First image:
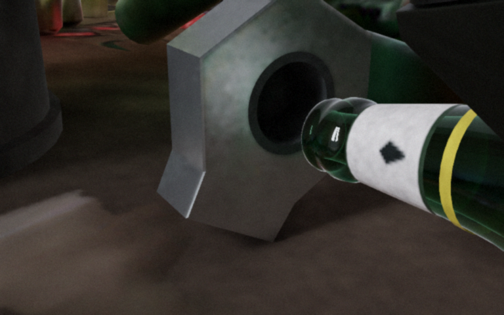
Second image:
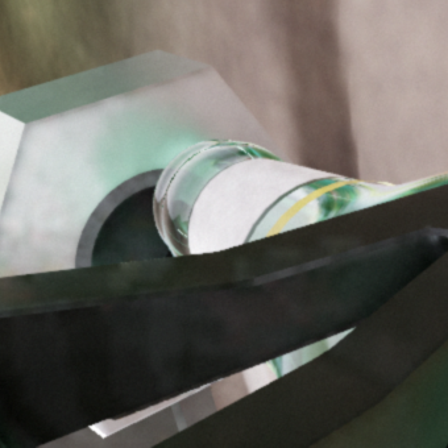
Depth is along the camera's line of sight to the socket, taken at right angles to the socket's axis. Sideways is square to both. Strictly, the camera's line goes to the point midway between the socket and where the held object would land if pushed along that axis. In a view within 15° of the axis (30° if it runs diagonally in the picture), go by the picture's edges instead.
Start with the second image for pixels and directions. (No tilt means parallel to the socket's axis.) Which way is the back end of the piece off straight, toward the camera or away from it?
Toward the camera, by 8°.

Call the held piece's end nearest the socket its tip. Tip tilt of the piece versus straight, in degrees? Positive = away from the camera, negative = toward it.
+8°

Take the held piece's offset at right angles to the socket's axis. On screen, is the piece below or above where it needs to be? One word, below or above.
above
